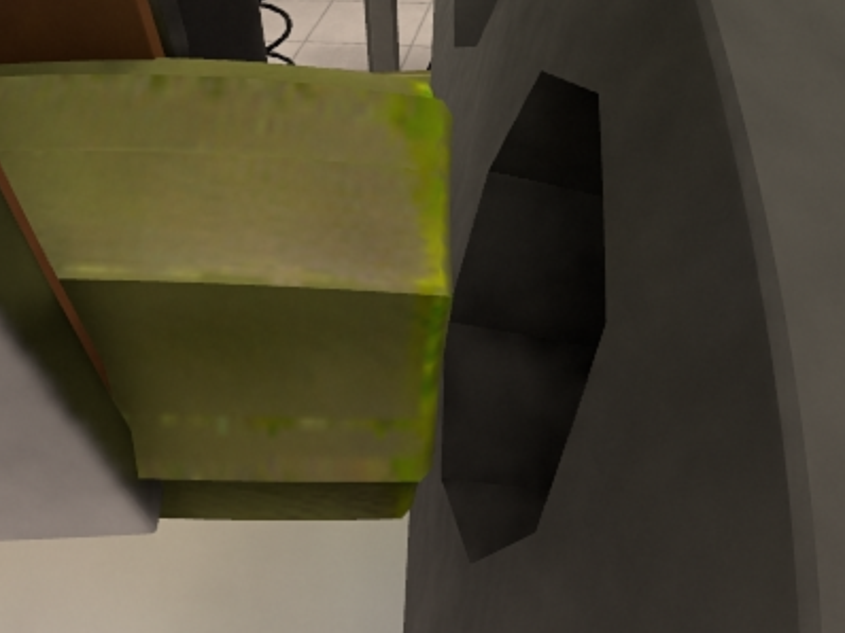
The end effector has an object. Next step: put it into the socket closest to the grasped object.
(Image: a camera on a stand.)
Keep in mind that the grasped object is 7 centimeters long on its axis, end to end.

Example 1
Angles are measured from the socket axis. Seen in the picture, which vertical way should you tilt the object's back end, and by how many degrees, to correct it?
Up, 6°
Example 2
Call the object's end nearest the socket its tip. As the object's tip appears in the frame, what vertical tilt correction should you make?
Tip tilted down
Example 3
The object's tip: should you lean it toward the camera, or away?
away
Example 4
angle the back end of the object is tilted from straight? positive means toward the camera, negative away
-5°
